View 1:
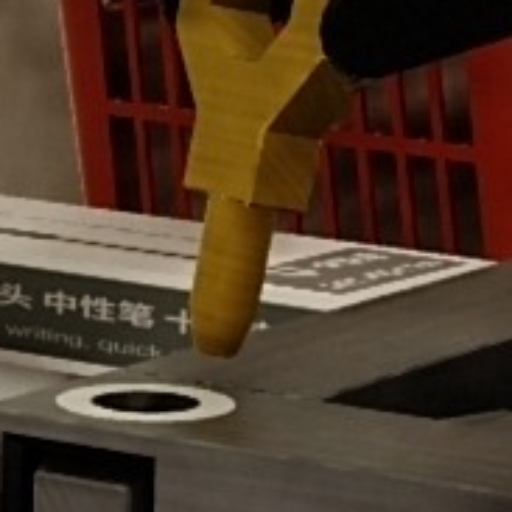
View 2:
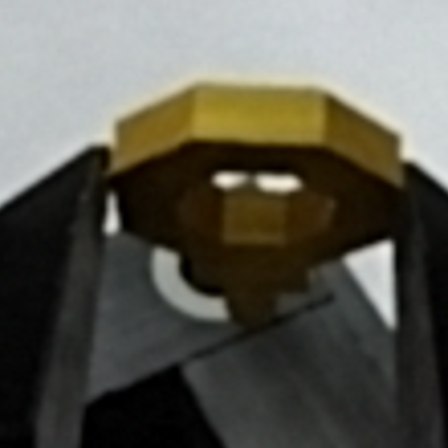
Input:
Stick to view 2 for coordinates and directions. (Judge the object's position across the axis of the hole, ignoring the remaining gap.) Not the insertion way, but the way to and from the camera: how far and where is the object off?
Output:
8.7 mm too close to the camera
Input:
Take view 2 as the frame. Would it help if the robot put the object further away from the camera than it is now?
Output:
Yes
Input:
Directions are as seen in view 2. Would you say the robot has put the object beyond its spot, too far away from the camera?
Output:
No
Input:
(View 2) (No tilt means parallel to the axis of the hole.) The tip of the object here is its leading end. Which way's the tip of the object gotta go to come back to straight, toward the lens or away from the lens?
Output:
Toward
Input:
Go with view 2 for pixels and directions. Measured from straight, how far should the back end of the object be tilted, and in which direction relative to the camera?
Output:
10.6°, away from the camera
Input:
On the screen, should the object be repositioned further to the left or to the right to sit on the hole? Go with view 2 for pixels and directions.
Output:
It should be repositioned further to the left.
